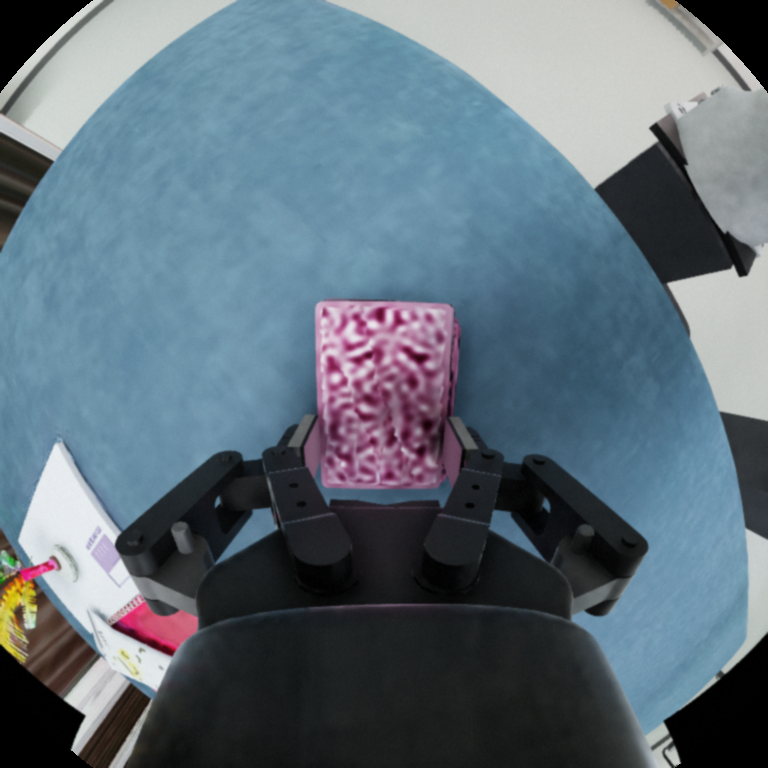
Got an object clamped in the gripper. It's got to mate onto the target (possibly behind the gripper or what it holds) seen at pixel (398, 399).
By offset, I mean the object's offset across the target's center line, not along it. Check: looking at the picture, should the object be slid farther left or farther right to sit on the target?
Farther right
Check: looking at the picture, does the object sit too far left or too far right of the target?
Too far left
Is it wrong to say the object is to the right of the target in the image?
Yes
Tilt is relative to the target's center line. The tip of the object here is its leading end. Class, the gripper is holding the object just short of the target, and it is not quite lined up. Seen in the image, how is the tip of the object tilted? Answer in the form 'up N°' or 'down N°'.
up 9°
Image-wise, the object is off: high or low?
High
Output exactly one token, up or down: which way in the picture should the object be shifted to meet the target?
down
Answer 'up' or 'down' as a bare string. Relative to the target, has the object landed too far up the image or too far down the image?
up
